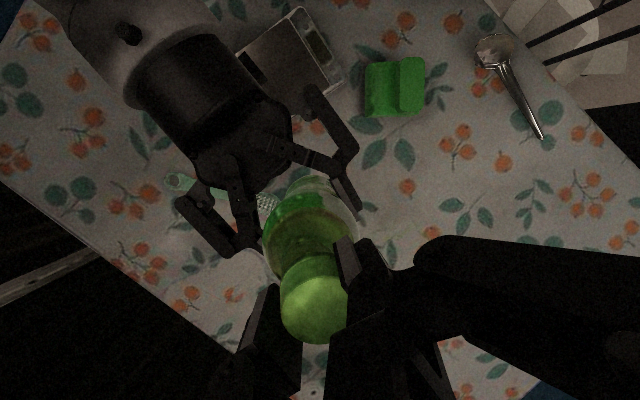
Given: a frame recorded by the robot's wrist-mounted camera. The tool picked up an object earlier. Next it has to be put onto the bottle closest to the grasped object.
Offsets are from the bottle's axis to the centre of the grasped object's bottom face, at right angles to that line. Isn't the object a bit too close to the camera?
Yes
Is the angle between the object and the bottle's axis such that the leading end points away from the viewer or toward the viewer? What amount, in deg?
Toward, 9.8°
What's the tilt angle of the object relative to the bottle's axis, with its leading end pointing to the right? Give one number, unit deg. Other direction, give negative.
-7.2
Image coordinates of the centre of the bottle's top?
[308, 278]
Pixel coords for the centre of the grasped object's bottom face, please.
[318, 284]
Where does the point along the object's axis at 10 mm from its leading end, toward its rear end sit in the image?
[321, 300]
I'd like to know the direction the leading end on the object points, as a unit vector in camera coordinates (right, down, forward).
[-0.12, -0.34, 0.93]
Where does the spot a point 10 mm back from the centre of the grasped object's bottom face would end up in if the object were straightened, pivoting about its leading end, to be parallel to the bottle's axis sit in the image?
[317, 296]
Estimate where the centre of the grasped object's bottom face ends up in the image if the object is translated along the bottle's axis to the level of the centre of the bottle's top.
[318, 267]
